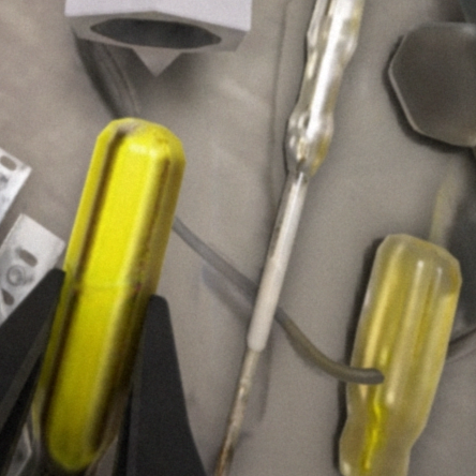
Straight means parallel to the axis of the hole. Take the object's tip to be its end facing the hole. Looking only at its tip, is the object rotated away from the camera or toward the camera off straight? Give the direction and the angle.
Toward the camera, 11°
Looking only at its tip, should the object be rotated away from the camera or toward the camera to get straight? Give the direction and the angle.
Away from the camera, 11°
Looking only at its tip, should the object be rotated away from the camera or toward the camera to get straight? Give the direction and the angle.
Away from the camera, 11°
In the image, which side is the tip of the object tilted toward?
Right
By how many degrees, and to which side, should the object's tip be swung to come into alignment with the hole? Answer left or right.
9 degrees, left
